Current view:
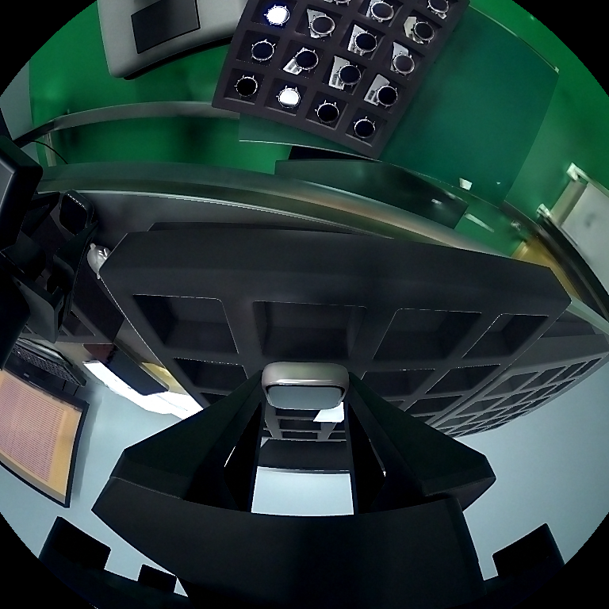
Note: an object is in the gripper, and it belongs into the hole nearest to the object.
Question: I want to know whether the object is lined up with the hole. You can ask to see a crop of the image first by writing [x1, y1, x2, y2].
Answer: [160, 160, 450, 450]
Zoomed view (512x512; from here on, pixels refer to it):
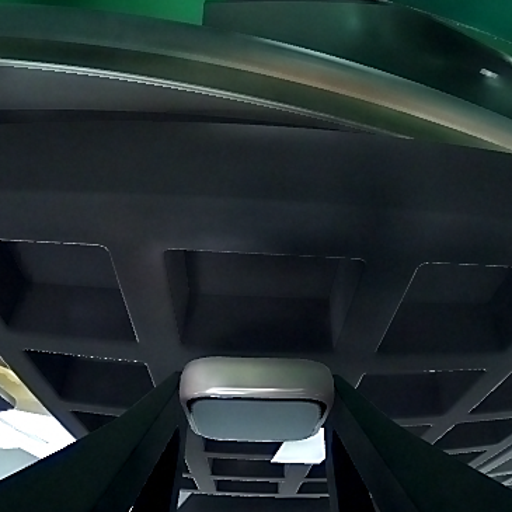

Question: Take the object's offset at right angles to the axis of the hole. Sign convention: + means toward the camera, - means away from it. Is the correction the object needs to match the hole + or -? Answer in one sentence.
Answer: The correction is -.

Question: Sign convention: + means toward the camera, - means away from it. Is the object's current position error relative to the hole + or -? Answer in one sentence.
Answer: The error is +.

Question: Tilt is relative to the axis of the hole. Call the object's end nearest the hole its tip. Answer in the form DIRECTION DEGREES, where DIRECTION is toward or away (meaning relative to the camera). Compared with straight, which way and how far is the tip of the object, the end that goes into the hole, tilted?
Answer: toward 3

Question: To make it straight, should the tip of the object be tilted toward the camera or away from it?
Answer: The tip should be tilted 3° away from the camera.
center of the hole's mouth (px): (260, 311)
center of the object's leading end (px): (256, 383)
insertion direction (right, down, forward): [0.03, -0.76, 0.65]
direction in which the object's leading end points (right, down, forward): [0.02, -0.79, 0.61]
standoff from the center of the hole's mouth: 33.4 mm
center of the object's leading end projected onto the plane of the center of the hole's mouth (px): (259, 285)
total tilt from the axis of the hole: 4 degrees
